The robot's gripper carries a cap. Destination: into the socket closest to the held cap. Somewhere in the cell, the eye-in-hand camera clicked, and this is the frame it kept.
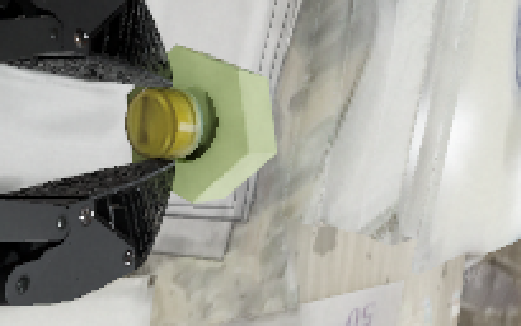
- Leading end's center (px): [175, 123]
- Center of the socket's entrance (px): [183, 122]
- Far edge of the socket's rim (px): [151, 120]
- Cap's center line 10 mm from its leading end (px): [157, 123]
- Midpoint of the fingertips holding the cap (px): [163, 123]
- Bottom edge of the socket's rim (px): [180, 162]
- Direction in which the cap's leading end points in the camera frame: [0.42, -0.03, 0.91]
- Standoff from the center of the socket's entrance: 3 mm
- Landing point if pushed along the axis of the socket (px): [180, 123]

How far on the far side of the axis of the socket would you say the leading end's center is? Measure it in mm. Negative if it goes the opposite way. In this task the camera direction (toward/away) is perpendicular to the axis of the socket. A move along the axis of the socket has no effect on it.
2

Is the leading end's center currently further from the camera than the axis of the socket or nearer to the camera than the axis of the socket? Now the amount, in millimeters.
Further, 2 mm

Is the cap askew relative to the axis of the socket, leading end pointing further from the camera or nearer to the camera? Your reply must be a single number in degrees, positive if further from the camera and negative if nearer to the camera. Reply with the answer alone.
-4
